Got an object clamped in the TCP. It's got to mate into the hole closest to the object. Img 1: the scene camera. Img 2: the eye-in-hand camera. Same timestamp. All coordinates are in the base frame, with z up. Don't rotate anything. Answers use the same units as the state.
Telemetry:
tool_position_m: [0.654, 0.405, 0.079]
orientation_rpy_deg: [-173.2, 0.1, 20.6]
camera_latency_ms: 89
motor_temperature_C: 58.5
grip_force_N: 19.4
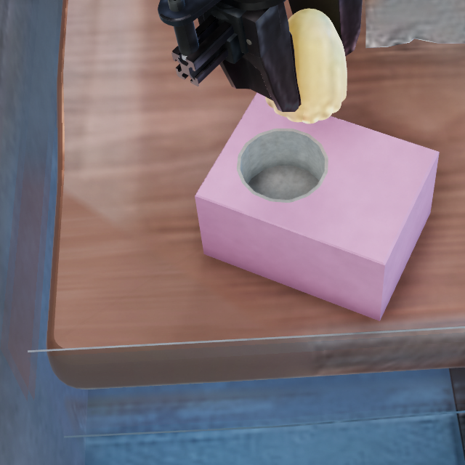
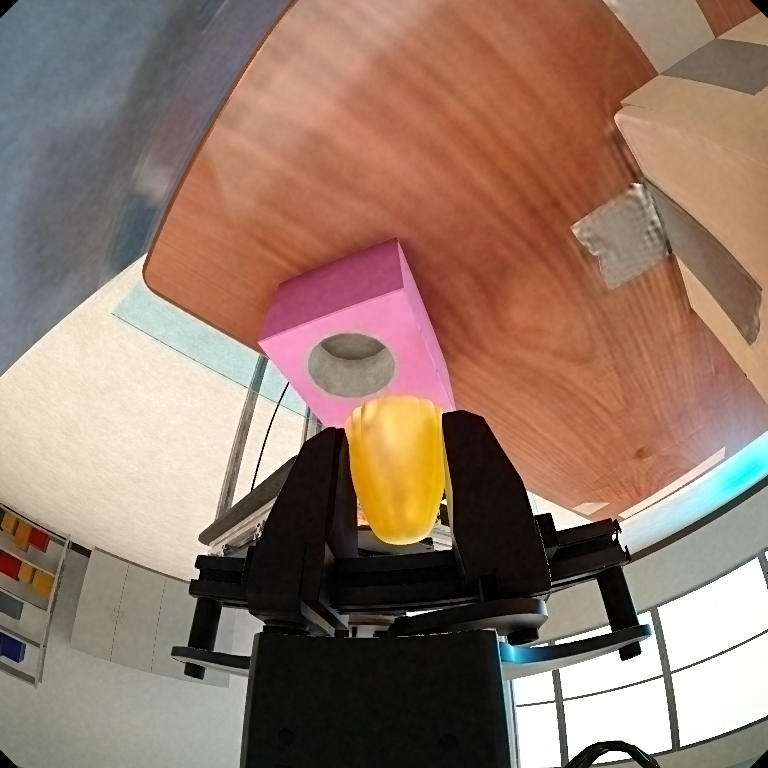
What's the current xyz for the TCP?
[0.654, 0.405, 0.079]
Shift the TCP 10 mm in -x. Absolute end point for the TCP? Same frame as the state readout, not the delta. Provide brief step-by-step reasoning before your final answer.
Now at [0.654, 0.405, 0.079]
Move by [-0.010, 0.000, 0.000]
x: 0.654 - 0.010 = 0.644
y: 0.405 + 0.000 = 0.405
z: 0.079 + 0.000 = 0.079
Answer: [0.644, 0.405, 0.079]
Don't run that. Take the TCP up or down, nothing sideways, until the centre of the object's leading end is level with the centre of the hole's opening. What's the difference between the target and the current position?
[0.000, 0.000, -0.029]
